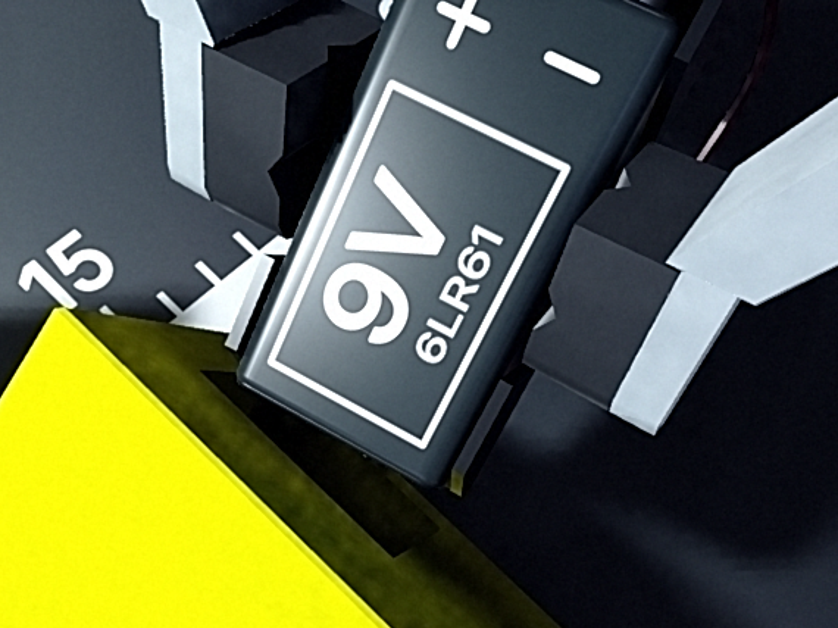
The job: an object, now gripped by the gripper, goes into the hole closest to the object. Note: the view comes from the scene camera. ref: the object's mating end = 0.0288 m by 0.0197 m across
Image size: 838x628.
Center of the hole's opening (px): (329, 455)
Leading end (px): (350, 439)
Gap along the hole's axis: 4.1 mm
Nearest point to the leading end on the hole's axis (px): (350, 430)
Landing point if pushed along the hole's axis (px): (329, 465)
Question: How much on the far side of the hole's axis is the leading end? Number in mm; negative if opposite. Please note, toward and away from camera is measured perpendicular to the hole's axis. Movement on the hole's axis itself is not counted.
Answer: -3.2
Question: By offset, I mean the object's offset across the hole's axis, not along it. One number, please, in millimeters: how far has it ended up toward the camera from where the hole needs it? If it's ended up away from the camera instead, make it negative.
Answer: +3.2 mm
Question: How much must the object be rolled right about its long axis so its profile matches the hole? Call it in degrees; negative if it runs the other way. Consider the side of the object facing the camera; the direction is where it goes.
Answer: -5
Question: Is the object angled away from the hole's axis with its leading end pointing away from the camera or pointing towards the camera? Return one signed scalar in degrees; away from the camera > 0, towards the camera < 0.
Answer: -3
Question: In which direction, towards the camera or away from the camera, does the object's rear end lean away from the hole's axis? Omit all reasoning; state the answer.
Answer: Away
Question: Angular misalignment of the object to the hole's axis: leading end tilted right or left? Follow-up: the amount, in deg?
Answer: Right, 13 degrees
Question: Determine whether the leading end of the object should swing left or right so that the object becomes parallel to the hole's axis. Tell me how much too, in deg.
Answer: Left, 13 degrees
